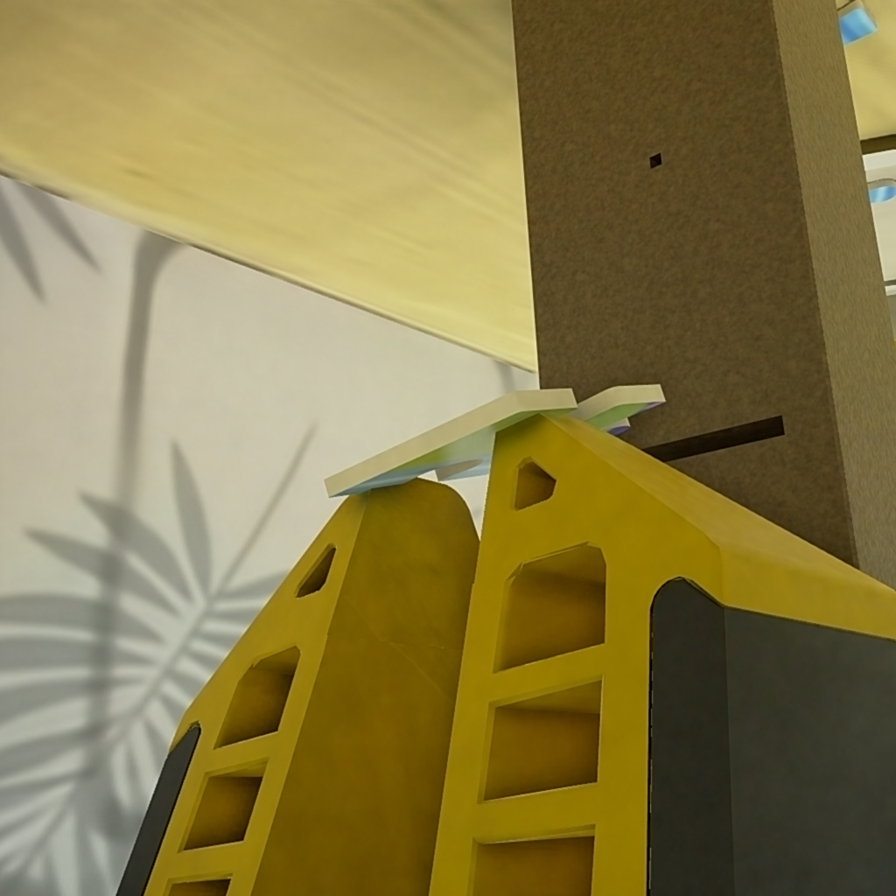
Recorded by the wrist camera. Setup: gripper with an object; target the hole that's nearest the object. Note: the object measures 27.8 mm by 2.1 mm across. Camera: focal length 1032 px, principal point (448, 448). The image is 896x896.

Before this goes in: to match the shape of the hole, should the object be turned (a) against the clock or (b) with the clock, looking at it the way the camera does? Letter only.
b
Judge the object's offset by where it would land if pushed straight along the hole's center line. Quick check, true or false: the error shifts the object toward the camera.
False
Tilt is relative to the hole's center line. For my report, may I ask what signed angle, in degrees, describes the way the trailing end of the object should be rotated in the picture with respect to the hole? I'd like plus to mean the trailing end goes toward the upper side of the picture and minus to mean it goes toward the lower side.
+12°
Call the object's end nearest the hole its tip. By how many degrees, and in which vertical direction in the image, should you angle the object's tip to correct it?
12° down
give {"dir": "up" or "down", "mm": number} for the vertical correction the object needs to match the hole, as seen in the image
{"dir": "up", "mm": 0.8}
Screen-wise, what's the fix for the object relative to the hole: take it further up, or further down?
Take it further up on the screen.
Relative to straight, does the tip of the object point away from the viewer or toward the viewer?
away
